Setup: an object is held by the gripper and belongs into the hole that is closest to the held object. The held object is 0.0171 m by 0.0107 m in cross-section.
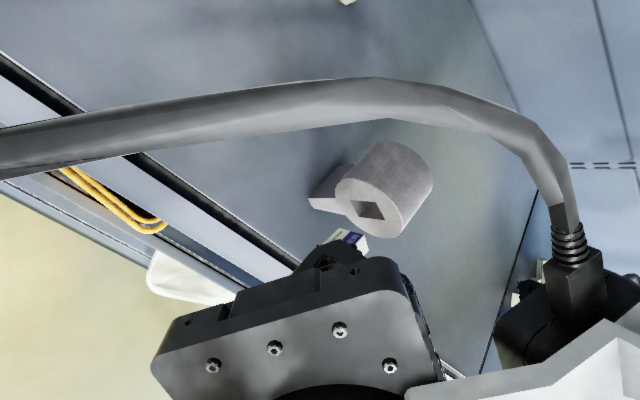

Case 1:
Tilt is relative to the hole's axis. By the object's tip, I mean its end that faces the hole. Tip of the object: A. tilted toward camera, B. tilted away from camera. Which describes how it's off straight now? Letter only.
B
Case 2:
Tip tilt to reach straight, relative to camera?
6° toward the camera.
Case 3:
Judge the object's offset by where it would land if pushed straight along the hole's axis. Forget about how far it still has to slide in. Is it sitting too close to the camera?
Yes
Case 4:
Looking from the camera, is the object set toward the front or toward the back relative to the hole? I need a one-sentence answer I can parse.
It is set toward the front.
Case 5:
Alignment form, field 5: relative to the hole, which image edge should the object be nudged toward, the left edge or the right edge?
Left edge
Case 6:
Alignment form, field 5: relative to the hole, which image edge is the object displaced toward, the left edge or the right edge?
Right edge
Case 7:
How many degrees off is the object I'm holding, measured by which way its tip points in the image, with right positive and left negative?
5°
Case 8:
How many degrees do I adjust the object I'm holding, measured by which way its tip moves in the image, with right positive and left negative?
-5°
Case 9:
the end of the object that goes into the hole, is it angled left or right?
right
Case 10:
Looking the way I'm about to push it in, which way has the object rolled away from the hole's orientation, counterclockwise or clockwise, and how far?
Clockwise, 8°.
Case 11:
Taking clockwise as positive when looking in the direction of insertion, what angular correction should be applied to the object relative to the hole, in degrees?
-8°
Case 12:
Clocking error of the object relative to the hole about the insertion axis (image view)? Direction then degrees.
CW 8 deg
